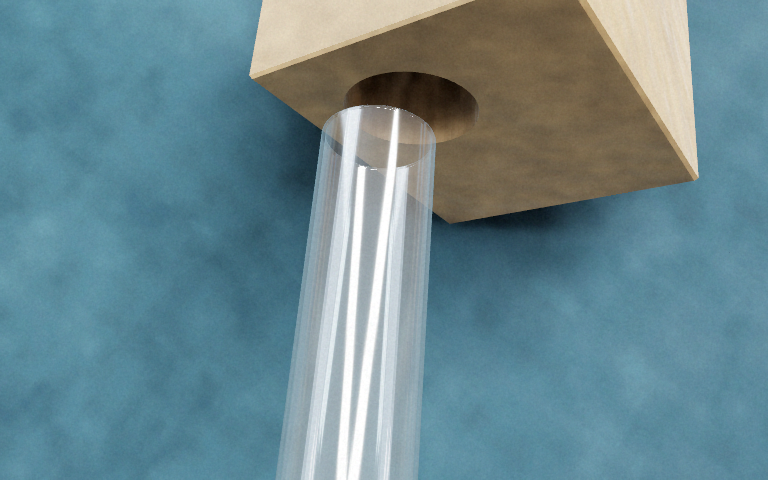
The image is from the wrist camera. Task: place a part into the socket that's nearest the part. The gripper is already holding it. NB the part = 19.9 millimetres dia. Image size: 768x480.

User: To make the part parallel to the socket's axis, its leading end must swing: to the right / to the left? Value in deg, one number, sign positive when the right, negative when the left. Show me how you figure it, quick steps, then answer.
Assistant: Leading end at (378, 138)
50 mm back along its center line: (352, 425)
If it were straight, that would be at (348, 430)
The difference has a component of 3.5 px to the right
At about 6.77 px/mm, that's 3.5 / 6.77 = 0.5 mm
Its back end leans asin(0.5 / 50) = 1° that way, so its leading end points to the left
=> 1
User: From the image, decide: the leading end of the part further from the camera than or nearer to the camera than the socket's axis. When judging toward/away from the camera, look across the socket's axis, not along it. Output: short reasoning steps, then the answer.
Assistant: Leading end at (378, 138), socket at (411, 110)
Gap along the axis ≈ 4.0 mm
Pushed straight in, it lands at (380, 118)
Its miss has a component of 10.7 px further from the camera
Scale that way ≈ 2.99 px/mm
Offset = 10.7 / 2.99 = 3.6 mm
=> Further
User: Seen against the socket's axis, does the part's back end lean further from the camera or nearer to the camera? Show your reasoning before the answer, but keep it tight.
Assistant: Leading end at (378, 138)
50 mm back along its center line: (352, 425)
If it were straight, that would be at (348, 430)
The difference has a component of 4.1 px nearer to the camera
At about 0.94 px/mm, that's 4.1 / 0.94 = 4.4 mm
Its back end leans asin(4.4 / 50) = 5° that way, so its leading end points further from the camera
=> Nearer
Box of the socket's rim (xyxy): [343, 71, 479, 144]
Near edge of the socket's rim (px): (416, 72)
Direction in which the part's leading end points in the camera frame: [0.07, -0.89, 0.45]
